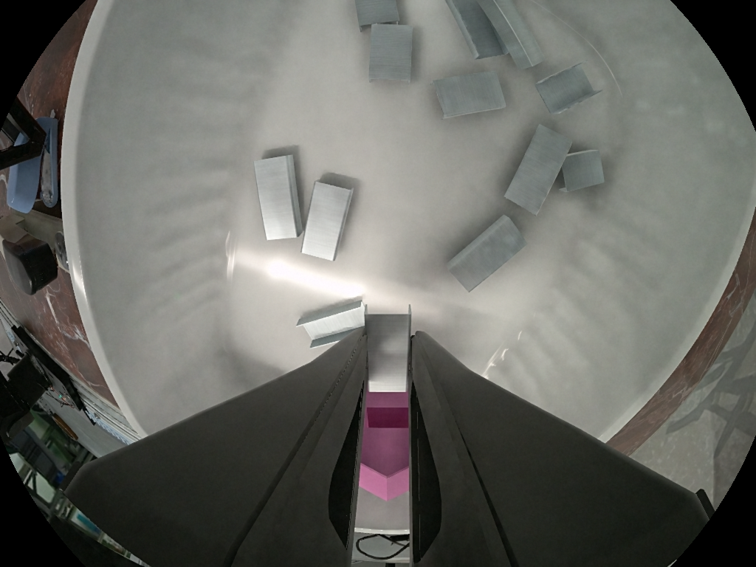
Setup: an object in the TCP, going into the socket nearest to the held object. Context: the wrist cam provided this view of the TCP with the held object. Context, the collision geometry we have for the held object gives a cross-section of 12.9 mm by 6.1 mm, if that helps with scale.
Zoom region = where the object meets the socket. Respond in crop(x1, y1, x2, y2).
crop(310, 280, 490, 460)
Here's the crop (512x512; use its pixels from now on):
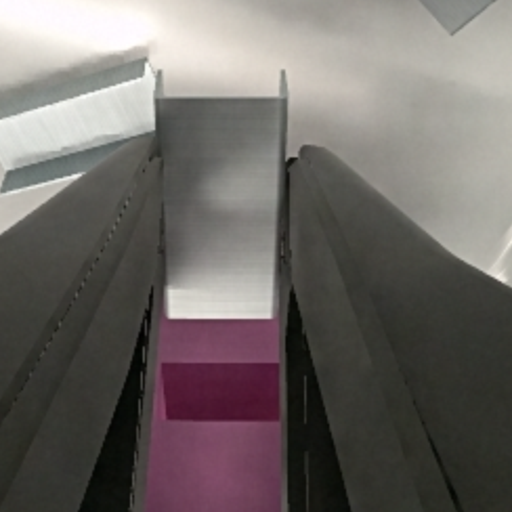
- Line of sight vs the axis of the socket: 36 deg
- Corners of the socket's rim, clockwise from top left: (160, 362), (284, 362), (287, 420), (155, 420)
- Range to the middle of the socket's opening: 10.6 cm
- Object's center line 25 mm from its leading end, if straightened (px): (219, 129)
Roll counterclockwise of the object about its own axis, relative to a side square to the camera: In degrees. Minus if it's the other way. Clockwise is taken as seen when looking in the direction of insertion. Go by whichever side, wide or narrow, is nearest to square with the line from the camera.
0
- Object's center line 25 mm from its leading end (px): (221, 117)
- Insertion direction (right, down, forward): [0.03, 0.89, 0.45]
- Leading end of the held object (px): (221, 301)
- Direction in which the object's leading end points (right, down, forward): [0.02, 0.93, 0.38]
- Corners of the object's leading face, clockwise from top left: (167, 283), (275, 283), (278, 318), (164, 318)
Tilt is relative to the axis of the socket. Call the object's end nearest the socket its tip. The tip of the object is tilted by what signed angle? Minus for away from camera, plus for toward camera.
+5°
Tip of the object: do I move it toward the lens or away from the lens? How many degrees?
Away from the lens, 5°
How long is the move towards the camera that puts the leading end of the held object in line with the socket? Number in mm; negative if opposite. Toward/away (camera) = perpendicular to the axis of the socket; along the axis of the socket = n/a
2
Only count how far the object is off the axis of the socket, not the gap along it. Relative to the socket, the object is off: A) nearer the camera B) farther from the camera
B
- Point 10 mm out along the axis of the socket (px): (221, 343)
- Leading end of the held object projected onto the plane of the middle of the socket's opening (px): (222, 378)
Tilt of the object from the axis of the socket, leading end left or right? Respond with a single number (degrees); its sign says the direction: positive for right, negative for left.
0
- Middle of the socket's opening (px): (222, 391)
